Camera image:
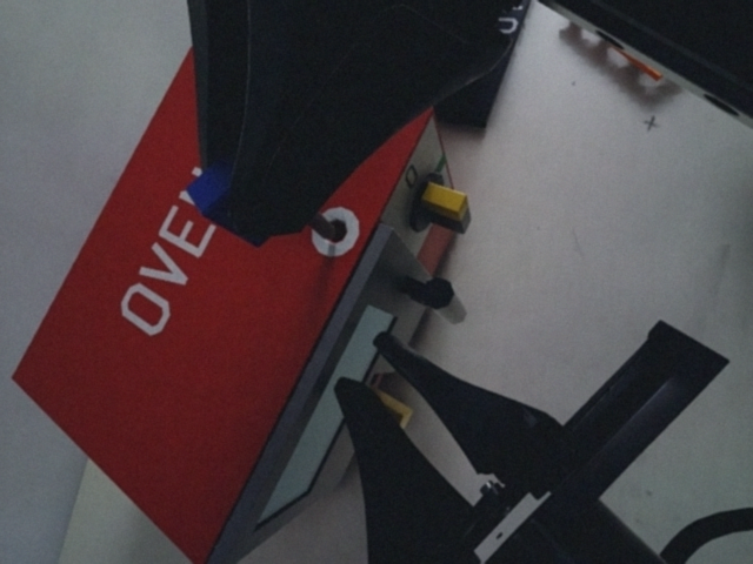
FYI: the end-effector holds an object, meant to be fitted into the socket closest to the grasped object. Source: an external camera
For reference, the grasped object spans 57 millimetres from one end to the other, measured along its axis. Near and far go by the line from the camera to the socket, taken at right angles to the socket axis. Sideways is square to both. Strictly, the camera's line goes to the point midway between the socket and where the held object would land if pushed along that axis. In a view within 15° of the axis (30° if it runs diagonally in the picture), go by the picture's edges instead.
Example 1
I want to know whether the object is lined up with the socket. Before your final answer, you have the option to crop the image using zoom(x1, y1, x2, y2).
zoom(260, 180, 380, 300)
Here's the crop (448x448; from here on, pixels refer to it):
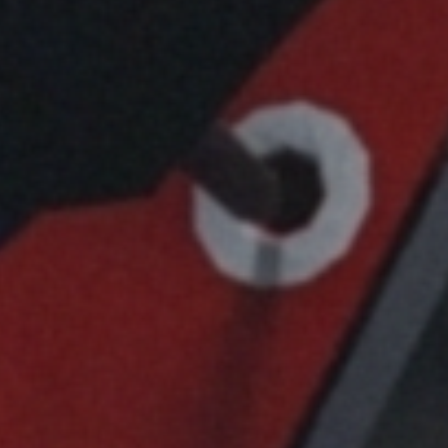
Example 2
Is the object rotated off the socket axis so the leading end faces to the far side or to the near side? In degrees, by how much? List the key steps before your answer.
Leading end at (271, 212)
10 mm back along its center line: (233, 176)
If it were straight, that would be at (229, 180)
The difference has a component of 0.2 px to the near side
At about 8.8 px/mm, that's 0.2 / 8.8 = 0.0 mm
Its rear end leans asin(0.0 / 10) = 0° that way
Final answer: 0°
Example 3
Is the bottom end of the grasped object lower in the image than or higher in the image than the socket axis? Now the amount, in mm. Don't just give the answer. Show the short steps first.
Leading end at (271, 212), socket at (280, 194)
Gap along the axis ≈ 1.6 mm
Pushed straight in, it lands at (278, 217)
Its miss has a component of 19.9 px toward the bottom of the picture
Scale that way ≈ 9.49 px/mm
Offset = 19.9 / 9.49 = 2.1 mm
Final answer: Lower, 2.1 mm
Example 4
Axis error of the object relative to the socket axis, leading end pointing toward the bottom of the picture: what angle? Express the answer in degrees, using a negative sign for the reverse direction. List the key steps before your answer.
Leading end at (271, 212)
10 mm back along its center line: (233, 176)
If it were straight, that would be at (229, 180)
The difference has a component of 6.0 px toward the top of the picture
At about 10.27 px/mm, that's 6.0 / 10.27 = 0.6 mm
Its rear end leans asin(0.6 / 10) = 3° that way, so its leading end points toward the bottom of the picture
Final answer: 3
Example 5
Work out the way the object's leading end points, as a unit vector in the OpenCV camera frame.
[0.27, 0.24, 0.93]
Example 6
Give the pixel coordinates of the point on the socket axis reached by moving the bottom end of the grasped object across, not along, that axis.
(274, 189)
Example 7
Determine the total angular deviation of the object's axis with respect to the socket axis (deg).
3°
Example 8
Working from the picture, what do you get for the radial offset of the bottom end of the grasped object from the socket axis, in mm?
2.6 mm
